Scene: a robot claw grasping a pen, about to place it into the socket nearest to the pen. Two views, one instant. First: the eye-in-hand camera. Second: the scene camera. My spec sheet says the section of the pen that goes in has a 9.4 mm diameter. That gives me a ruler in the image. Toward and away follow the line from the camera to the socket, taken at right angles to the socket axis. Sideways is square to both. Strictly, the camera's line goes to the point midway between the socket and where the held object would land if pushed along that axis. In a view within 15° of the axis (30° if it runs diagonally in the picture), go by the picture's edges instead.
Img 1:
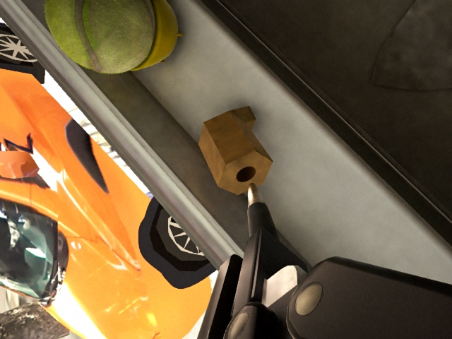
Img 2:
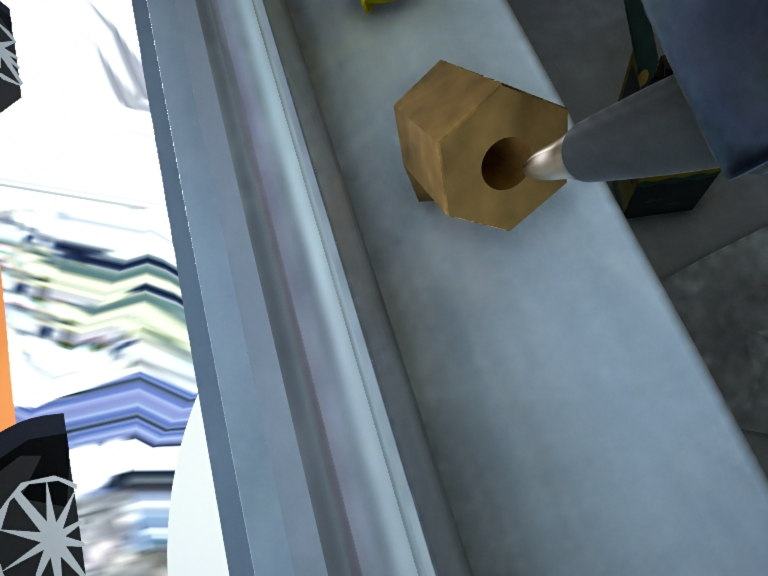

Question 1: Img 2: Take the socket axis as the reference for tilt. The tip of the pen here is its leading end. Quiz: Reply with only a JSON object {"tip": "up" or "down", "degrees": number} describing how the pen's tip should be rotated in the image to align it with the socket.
{"tip": "up", "degrees": 18}

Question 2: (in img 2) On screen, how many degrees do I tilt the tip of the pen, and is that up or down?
18°, up

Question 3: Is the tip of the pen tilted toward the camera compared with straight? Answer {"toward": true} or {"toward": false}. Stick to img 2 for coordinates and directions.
{"toward": false}

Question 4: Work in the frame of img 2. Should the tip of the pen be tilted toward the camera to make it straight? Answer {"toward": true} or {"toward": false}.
{"toward": true}

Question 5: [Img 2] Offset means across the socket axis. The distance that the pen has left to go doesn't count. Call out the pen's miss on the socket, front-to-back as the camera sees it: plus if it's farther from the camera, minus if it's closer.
-0.9 mm

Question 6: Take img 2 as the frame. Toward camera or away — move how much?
0.9 mm away from the camera.
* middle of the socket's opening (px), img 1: [246, 174]
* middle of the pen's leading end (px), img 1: [251, 185]
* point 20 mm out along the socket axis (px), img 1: [260, 199]
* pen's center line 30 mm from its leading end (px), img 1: [259, 219]
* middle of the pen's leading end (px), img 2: [530, 169]
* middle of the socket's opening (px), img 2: [506, 164]
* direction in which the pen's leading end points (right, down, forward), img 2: [-0.13, -0.11, 0.99]
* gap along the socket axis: 10.3 mm
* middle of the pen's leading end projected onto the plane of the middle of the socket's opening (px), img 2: [508, 155]
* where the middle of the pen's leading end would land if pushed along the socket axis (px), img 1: [244, 172]
